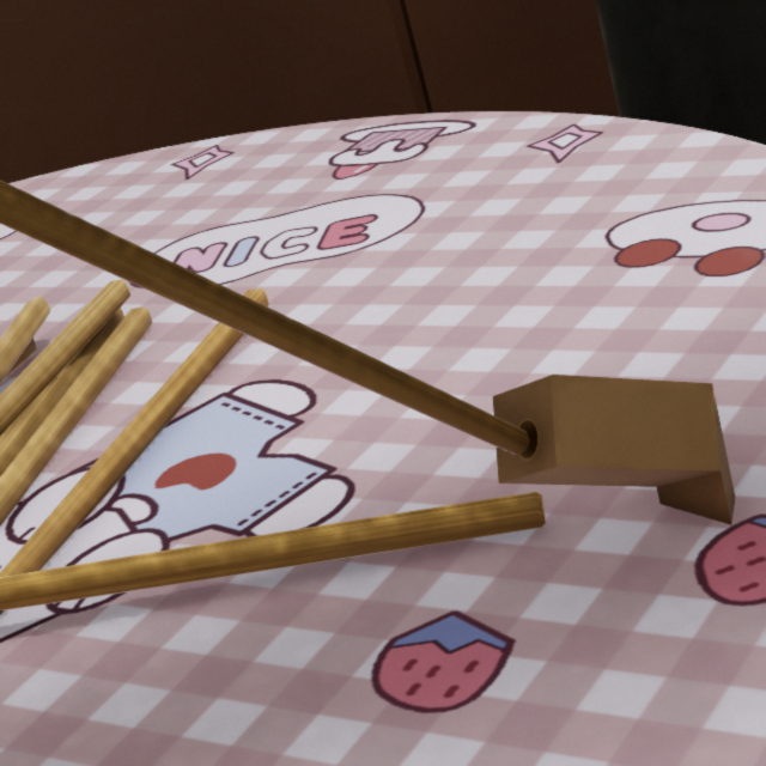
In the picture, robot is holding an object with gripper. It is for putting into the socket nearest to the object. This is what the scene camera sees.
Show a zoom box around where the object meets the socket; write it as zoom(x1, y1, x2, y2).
zoom(420, 360, 620, 560)
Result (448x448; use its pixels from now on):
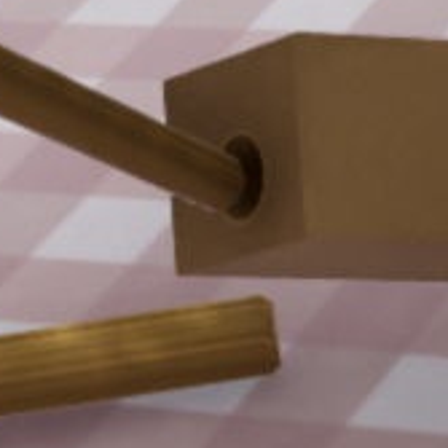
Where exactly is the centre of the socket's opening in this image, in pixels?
[240, 177]
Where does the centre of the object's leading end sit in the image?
[230, 188]
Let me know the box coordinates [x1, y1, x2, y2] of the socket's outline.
[216, 134, 263, 220]
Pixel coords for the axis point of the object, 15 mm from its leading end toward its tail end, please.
[101, 128]
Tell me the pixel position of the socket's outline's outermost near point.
[264, 178]
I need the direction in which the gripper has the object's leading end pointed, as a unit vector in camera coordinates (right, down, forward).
[0.78, 0.36, 0.52]
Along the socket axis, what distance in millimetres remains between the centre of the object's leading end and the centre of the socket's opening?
2.0 mm
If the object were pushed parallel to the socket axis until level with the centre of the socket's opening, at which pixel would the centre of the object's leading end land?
[249, 188]
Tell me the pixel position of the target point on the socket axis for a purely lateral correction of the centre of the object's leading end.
[221, 176]
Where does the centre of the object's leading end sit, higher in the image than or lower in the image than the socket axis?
Lower
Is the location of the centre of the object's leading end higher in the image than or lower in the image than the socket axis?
Lower
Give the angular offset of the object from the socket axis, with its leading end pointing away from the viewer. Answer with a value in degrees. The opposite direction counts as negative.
5
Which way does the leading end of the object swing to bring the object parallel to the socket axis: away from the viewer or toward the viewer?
Toward
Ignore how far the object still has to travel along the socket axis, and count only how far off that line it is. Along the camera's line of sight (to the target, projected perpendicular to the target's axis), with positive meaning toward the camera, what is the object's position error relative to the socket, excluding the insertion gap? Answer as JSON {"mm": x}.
{"mm": 1.6}
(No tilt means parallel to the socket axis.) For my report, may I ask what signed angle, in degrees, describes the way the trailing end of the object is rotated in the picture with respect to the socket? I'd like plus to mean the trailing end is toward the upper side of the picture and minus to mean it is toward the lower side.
+18°
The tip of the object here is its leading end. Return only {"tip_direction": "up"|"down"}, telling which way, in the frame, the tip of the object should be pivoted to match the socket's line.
{"tip_direction": "up"}
